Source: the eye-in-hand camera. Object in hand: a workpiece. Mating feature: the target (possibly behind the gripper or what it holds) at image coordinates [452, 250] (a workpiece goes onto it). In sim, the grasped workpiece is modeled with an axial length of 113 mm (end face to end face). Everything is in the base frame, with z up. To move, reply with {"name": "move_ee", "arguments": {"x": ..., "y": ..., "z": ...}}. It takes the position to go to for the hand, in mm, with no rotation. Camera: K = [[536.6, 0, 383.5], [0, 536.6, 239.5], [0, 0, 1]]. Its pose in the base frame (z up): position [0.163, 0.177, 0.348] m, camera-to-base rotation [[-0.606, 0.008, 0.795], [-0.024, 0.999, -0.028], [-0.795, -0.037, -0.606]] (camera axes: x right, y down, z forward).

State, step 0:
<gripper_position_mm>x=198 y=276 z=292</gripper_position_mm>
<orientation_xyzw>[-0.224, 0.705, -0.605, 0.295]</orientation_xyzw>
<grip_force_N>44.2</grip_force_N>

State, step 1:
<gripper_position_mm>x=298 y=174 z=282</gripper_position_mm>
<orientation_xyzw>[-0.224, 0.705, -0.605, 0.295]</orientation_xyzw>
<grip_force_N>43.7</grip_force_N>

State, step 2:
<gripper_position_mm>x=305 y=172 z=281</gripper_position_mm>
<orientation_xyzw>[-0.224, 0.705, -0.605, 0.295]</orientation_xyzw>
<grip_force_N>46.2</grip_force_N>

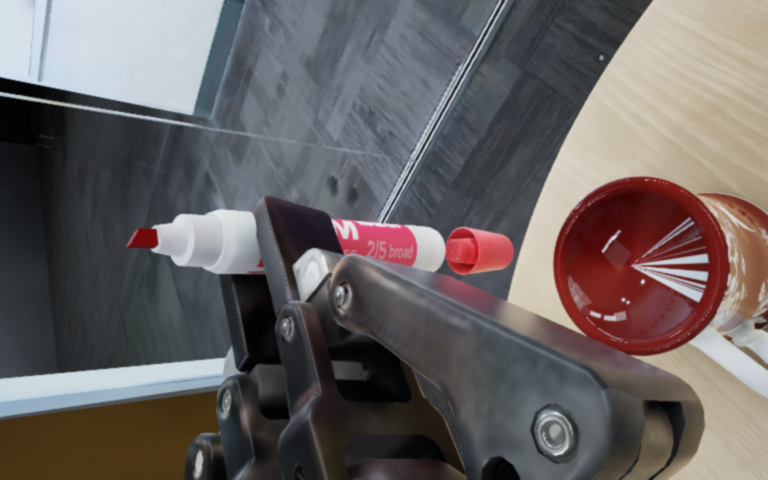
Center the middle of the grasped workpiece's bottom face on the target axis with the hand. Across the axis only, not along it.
{"name": "move_ee", "arguments": {"x": 302, "y": 172, "z": 281}}
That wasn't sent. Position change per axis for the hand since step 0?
x=107 y=-104 z=-11
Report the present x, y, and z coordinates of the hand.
x=305 y=172 z=281
